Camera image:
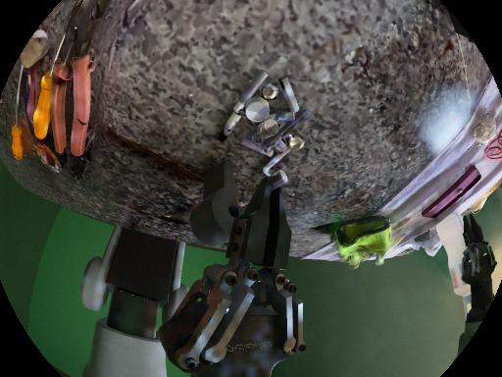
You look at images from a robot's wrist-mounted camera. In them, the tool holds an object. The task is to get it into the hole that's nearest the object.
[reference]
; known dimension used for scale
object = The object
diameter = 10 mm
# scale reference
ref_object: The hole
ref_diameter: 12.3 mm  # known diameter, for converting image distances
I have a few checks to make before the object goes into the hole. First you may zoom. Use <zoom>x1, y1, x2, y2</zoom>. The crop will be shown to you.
<zoom>190, 160, 290, 260</zoom>
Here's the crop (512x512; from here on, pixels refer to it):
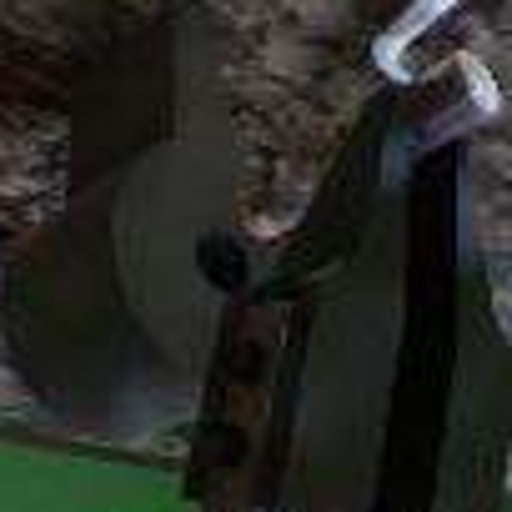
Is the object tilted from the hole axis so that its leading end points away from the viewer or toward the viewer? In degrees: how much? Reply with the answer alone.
1.1 degrees toward
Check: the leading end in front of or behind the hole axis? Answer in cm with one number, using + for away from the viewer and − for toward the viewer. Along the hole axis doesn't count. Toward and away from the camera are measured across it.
-0.3
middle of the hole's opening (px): (223, 261)
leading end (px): (253, 210)
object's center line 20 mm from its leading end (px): (345, 158)
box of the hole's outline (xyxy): [195, 229, 250, 294]
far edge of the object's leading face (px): (270, 201)
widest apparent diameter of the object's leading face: 62 px
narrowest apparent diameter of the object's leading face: 38 px
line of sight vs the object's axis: 51.5 degrees
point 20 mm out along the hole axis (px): (304, 217)
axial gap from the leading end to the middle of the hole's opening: 1.4 cm
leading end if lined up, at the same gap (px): (280, 230)
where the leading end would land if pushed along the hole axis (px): (197, 243)
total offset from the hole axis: 0.6 cm
